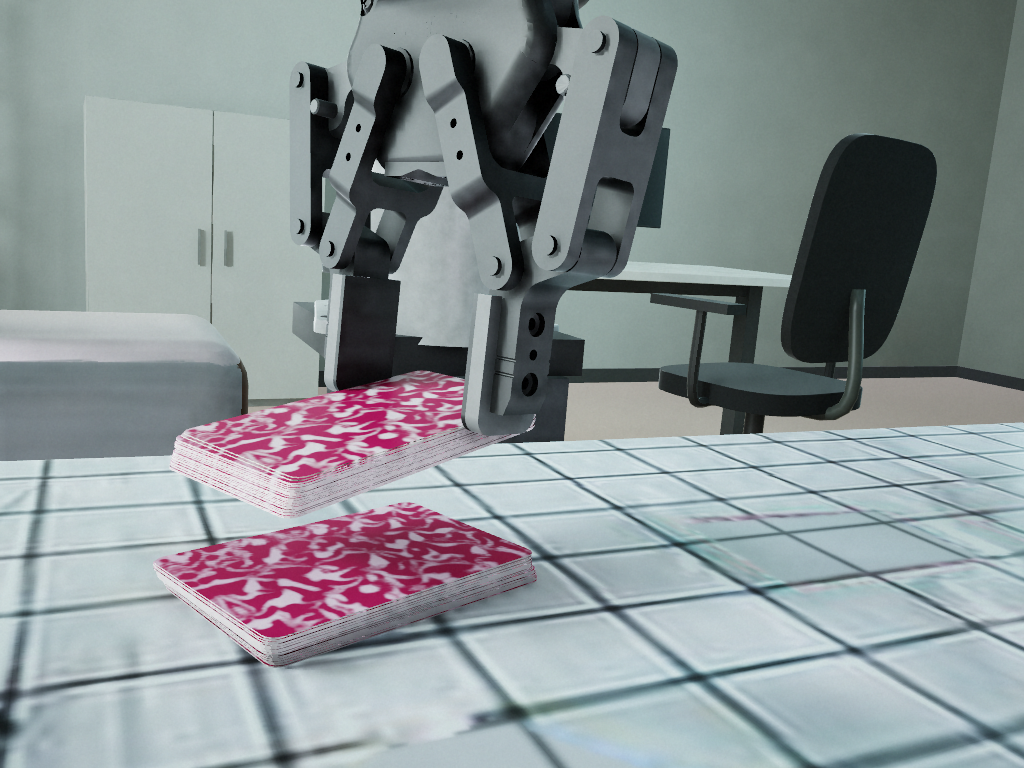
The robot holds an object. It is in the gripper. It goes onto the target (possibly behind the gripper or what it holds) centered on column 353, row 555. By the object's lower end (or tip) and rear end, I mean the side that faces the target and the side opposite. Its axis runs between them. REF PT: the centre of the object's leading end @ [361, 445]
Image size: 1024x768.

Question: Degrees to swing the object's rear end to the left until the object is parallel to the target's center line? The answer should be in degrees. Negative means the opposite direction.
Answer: -6
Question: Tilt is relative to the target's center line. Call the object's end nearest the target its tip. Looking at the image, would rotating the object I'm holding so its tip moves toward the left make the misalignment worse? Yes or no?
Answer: No
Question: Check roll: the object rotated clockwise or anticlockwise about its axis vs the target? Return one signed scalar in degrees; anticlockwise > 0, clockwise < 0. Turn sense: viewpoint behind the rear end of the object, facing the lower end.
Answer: 1
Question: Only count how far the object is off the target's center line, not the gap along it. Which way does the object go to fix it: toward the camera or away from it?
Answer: Toward the camera, 12.5 mm.
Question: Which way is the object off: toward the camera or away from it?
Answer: Away from the camera, 12.5 mm.
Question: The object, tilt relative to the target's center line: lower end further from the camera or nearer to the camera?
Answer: further
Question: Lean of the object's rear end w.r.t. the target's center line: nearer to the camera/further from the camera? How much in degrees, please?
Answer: nearer, 4°
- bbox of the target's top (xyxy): [146, 499, 539, 641]
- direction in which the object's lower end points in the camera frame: [0.03, 0.97, 0.26]
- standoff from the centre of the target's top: 27.9 mm
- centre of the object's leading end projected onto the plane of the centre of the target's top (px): [357, 539]
